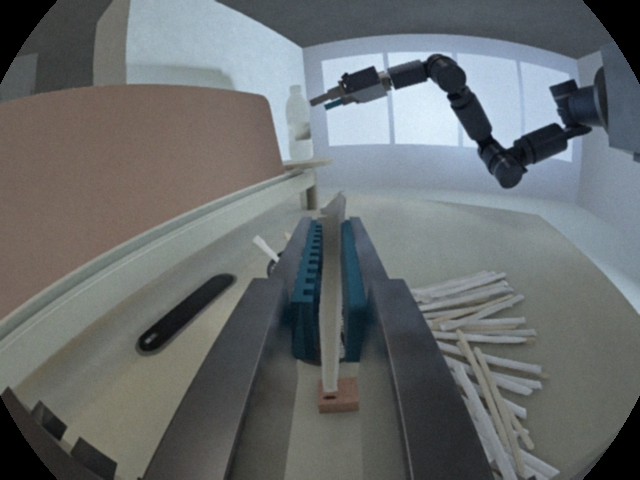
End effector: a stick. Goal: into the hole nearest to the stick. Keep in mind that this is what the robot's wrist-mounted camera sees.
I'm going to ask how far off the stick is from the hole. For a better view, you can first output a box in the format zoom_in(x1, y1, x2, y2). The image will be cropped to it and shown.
zoom_in(280, 340, 380, 440)
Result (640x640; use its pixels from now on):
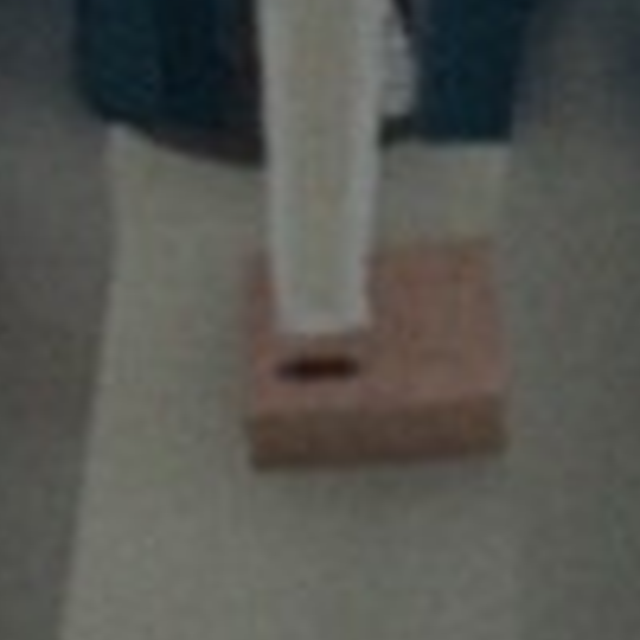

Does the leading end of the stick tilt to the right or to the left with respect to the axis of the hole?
Left

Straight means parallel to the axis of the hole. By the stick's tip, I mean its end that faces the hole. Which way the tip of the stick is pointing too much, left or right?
It points too much to the left.

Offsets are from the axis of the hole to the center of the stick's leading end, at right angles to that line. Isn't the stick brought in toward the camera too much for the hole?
Yes

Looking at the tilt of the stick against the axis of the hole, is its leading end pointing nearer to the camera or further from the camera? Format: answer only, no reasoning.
Further

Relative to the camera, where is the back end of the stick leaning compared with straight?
Toward the camera

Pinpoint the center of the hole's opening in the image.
(318, 368)

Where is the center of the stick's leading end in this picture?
(321, 326)

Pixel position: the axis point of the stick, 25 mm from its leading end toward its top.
(323, 240)

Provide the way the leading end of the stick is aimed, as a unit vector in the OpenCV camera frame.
[0.03, 0.84, 0.54]

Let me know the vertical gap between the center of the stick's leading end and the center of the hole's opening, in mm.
18.2

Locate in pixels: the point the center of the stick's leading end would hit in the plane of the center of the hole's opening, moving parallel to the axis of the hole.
(329, 398)
